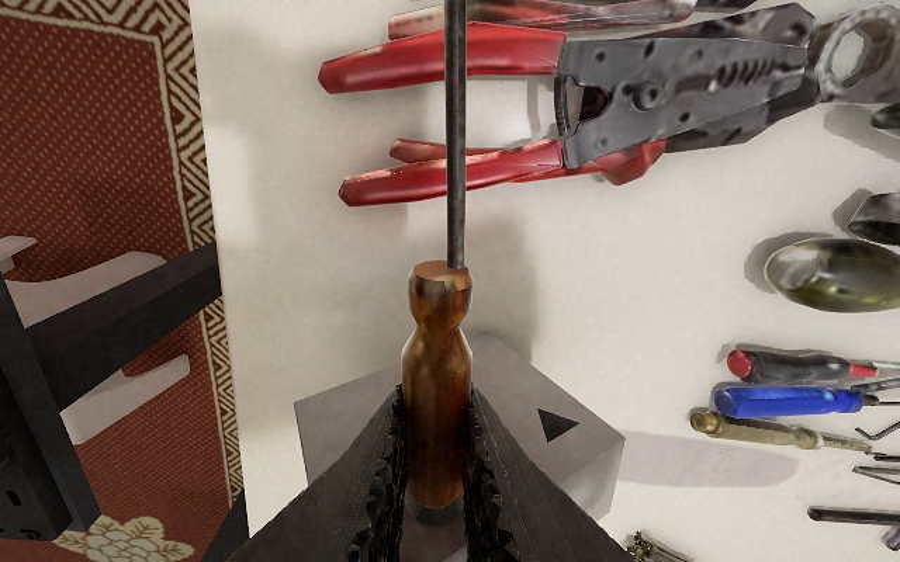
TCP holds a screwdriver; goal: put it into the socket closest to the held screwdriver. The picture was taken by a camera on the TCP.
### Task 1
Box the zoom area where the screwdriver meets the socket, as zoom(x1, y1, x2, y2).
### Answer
zoom(330, 212, 680, 562)
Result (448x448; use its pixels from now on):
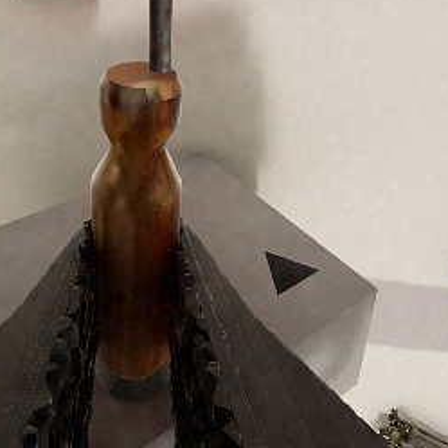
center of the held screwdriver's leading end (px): (133, 347)
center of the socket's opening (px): (134, 359)
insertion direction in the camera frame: [0.06, 0.91, 0.41]
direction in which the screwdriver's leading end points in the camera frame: [-0.03, 0.92, 0.40]
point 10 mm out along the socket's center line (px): (131, 330)
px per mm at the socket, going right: 4.3
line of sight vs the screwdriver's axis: 35 deg
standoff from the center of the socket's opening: 5 mm
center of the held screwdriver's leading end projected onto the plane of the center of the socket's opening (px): (135, 360)
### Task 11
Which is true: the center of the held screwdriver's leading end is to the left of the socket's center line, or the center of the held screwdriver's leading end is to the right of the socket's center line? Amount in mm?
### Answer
0 mm
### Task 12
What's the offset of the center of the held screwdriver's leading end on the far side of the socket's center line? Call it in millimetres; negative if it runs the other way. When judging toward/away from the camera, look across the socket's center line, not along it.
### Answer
0
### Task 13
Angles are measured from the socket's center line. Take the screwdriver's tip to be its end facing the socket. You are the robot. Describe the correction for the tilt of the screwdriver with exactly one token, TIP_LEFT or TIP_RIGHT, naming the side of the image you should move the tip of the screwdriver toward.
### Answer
TIP_RIGHT
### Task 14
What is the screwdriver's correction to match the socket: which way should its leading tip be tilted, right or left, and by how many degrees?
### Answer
Right, 5 degrees
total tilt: 5 deg
